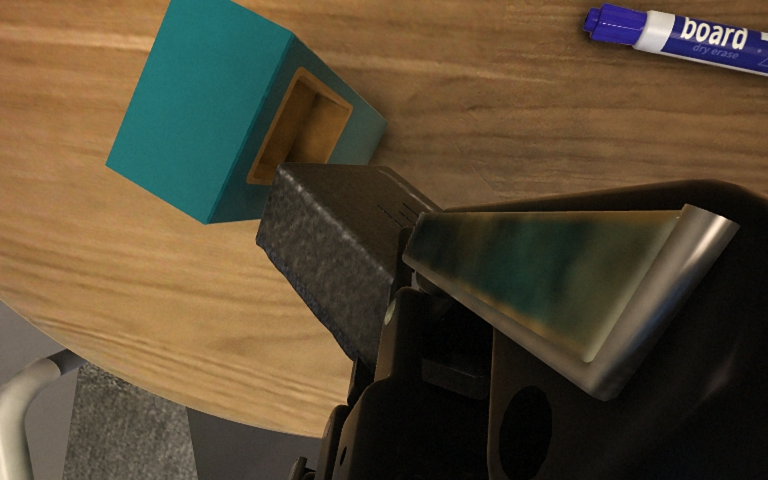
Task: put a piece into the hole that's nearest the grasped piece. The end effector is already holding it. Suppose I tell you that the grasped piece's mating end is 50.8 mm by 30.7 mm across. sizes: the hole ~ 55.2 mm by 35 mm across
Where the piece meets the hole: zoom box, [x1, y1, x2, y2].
[160, 20, 500, 360]
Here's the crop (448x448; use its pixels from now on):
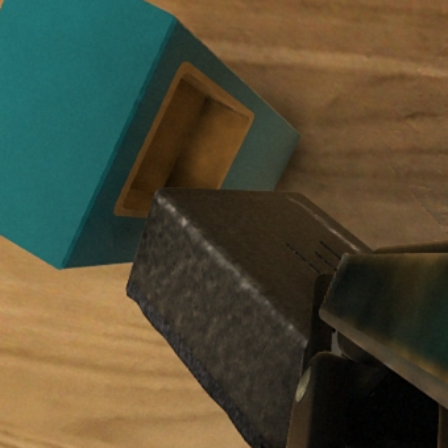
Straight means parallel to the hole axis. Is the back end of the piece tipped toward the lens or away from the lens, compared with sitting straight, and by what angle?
Toward the lens, 24.6°
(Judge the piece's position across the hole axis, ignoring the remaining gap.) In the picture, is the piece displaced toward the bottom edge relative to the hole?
Yes
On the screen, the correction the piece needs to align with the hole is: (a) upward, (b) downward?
(a) upward
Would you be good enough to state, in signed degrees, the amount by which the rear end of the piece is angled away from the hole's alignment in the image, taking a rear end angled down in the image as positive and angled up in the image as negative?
+10.1°
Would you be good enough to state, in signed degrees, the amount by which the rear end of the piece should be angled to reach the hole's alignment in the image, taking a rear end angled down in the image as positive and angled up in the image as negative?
-10.1°
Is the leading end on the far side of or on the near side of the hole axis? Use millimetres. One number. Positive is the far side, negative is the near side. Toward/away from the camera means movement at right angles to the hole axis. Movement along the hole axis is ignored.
-2
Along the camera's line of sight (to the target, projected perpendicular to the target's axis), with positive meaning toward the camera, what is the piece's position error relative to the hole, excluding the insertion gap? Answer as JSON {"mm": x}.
{"mm": 2}
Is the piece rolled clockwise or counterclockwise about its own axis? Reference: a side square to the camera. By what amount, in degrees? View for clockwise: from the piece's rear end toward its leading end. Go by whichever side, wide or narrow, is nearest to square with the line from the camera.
Counterclockwise, 34.1°
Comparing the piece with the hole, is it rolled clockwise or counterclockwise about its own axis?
Counterclockwise
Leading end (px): x=216, y=235
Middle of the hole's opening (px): x=195, y=157
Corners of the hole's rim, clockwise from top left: x=184, y=69, x=250, y=118, x=202, y=217, x=119, y=209
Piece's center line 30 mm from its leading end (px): x=285, y=302
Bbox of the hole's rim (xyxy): [119, 69, 250, 217]
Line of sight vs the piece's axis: 50.3°
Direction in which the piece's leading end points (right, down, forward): [-0.63, -0.59, 0.51]
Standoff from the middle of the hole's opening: 16 mm
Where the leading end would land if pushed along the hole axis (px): x=165, y=207
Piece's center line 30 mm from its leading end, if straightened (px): x=312, y=290
